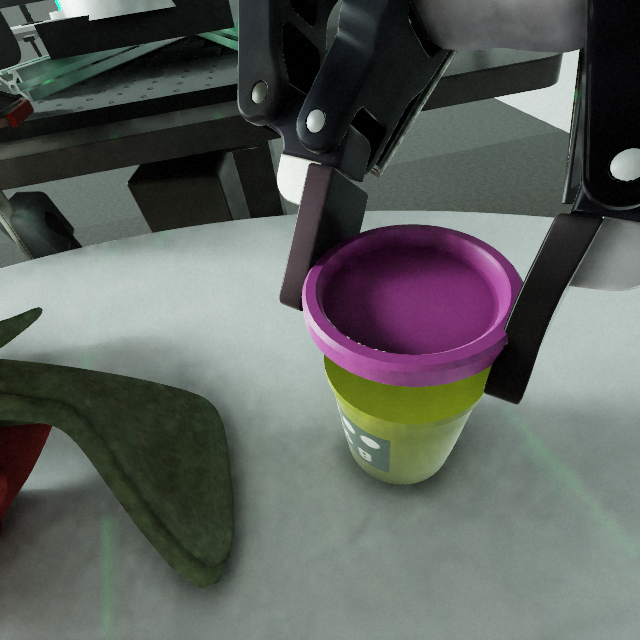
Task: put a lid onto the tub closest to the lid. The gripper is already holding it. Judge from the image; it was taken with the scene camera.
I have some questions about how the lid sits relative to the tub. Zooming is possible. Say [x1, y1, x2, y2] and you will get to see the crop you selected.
[230, 150, 600, 520]
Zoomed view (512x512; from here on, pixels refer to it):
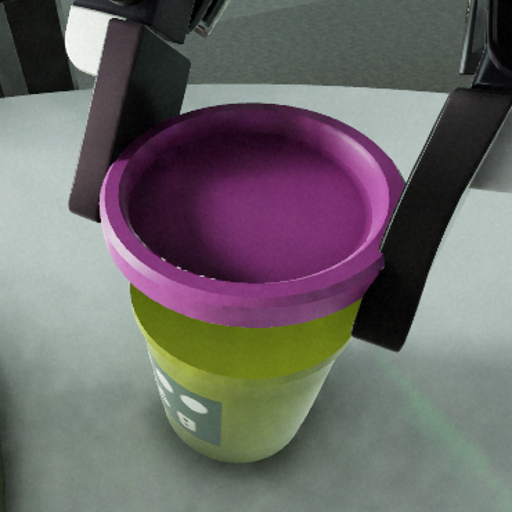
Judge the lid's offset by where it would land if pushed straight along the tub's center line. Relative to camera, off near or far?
Near
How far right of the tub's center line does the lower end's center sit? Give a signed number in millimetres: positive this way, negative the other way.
-0.1
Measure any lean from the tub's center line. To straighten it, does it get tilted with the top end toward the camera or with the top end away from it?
Top away
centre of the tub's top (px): (242,277)
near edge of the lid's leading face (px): (240,329)
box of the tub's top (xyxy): [129, 202, 365, 379]
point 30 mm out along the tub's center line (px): (246,157)
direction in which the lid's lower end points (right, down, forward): [0.12, 0.70, 0.71]
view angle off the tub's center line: 41°
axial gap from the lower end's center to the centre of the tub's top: 20.4 mm
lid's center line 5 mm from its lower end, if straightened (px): (245,187)
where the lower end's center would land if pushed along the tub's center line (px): (241,285)
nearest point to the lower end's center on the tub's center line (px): (245,201)
